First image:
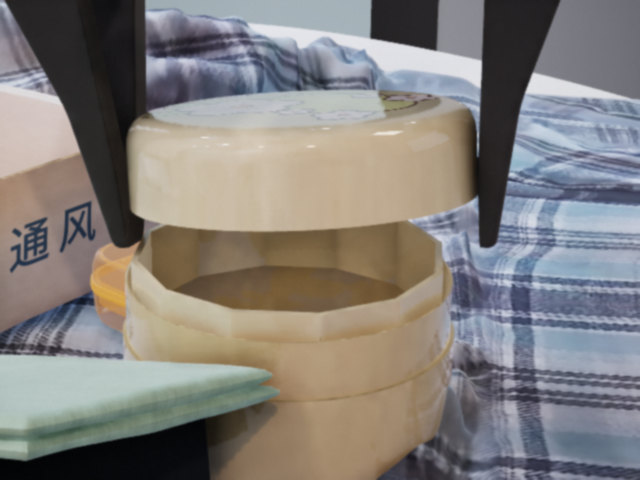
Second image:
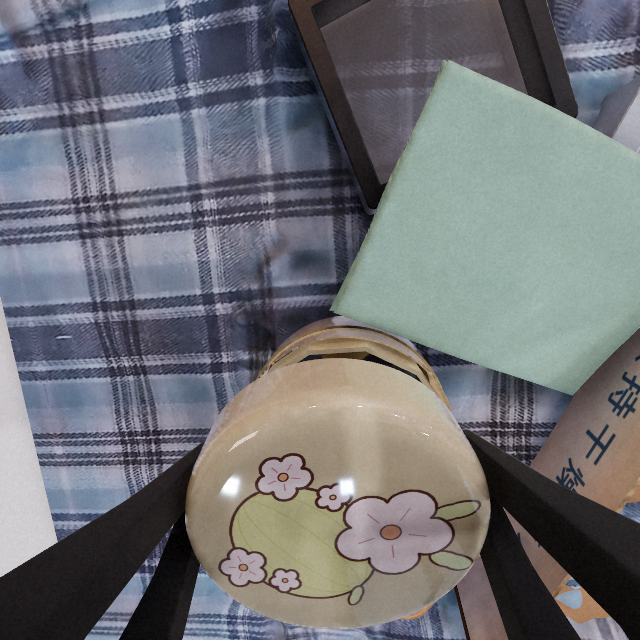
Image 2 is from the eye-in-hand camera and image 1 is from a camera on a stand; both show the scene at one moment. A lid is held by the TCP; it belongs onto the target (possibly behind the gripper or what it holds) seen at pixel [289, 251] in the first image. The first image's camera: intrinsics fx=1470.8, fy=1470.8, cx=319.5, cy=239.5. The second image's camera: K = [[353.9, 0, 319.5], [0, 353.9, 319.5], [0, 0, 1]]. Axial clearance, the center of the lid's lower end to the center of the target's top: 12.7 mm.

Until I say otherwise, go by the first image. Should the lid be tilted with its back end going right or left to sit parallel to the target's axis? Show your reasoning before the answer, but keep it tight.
Leading end at x=304, y=196
20 mm back along its center line: x=299, y=103
If it were straight, that would be at x=305, y=106
The difference has a component of 5.5 px left
At about 4.72 px/mm, that's 5.5 / 4.72 = 1.2 mm
Its back end leans asin(1.2 / 20) = 3° that way, so its leading end points right
Answer: Right

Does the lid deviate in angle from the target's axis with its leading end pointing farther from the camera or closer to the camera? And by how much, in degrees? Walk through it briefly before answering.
If it were straight, the lid would be seen about 70° from end-on
It's seen about 80° from end-on
Its back end leans 80 - 70 = 10° farther from the camera, so its leading end points closer to the camera
Answer: 10° closer
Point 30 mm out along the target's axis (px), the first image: x=291, y=119
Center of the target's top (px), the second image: x=345, y=449
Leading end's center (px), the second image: x=334, y=476
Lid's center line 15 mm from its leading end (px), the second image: x=337, y=522
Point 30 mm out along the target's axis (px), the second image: x=343, y=518
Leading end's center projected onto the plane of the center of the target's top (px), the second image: x=336, y=451
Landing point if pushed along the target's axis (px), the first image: x=303, y=250

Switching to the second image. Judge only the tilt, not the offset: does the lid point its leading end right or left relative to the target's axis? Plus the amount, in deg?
5° left

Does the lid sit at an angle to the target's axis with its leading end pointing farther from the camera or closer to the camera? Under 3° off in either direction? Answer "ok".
Closer

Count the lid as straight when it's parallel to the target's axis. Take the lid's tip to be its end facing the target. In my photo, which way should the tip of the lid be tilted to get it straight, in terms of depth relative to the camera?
Away from the camera

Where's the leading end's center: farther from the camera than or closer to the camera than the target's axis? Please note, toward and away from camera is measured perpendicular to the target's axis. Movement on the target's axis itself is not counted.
Farther

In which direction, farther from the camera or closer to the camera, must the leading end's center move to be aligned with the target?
Closer
